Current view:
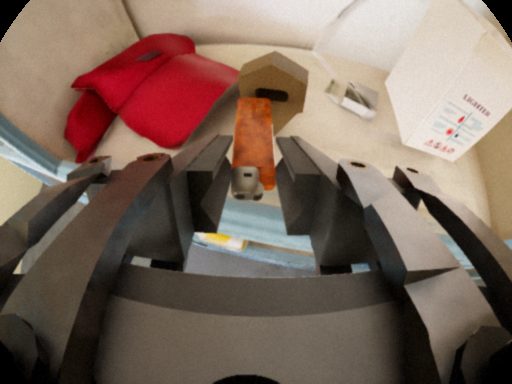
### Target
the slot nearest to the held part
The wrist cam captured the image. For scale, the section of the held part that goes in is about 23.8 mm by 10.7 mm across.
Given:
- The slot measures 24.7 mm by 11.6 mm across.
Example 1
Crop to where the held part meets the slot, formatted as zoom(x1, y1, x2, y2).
zoom(150, 30, 330, 210)
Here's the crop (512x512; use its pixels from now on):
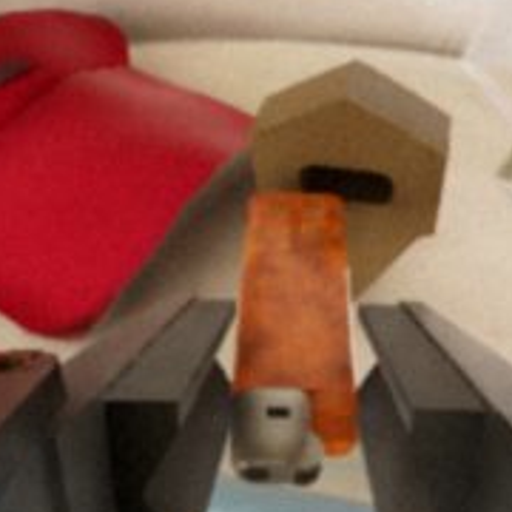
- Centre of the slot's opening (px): (345, 185)
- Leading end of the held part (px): (296, 207)
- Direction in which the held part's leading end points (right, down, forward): [0.00, -0.88, 0.48]
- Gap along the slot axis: 7.8 mm
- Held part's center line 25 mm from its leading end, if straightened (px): (272, 280)
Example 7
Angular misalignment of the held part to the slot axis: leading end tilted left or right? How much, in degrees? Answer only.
10.5° left
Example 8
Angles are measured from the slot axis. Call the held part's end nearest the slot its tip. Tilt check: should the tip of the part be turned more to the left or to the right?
right
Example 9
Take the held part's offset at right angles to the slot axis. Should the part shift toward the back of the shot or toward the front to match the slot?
Toward the front
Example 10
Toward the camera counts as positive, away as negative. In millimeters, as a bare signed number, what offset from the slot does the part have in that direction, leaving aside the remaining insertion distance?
-5.4
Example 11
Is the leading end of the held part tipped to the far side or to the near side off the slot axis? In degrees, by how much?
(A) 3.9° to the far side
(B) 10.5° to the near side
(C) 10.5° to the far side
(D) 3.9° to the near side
C
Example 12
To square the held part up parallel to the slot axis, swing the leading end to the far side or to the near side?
Near side
